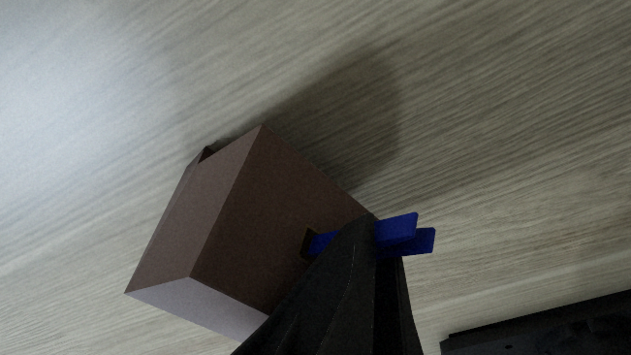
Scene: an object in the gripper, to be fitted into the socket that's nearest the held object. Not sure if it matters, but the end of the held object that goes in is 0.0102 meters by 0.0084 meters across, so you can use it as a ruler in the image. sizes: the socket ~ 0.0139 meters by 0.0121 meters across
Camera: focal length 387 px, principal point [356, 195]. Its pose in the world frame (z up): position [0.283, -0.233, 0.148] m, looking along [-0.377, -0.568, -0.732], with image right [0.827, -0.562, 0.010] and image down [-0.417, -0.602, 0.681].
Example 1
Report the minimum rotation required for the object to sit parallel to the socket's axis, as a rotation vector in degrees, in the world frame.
[0, 3, 0]

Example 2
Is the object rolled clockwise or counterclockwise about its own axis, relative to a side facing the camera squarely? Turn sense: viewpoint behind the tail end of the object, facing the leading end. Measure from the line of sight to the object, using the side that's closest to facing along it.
clockwise

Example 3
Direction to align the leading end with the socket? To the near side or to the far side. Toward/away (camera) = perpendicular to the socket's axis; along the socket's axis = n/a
far side

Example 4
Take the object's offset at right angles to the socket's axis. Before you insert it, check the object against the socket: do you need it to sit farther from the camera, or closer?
Farther

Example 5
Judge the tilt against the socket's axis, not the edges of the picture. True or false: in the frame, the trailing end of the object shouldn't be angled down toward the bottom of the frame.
True

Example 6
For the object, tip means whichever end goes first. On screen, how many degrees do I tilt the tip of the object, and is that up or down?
2°, down

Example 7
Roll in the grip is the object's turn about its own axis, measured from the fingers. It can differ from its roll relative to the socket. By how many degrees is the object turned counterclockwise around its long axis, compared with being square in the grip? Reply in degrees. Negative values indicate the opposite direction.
1

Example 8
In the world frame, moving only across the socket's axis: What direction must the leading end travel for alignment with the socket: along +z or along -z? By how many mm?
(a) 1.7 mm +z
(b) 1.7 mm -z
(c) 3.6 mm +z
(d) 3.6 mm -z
b

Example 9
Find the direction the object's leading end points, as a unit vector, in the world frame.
[-0.94, -0.09, -0.34]

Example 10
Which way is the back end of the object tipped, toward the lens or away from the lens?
Toward the lens

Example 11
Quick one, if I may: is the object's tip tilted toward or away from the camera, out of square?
Away
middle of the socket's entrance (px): [316, 249]
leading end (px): [318, 251]
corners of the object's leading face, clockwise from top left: [312, 235], [330, 247], [324, 266], [306, 254]
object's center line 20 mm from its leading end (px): [360, 243]
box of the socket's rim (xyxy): [298, 226, 333, 272]
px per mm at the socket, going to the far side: 2.0
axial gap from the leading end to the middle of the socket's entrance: 2.9 mm
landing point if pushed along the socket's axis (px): [313, 252]
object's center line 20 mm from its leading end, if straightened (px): [360, 241]
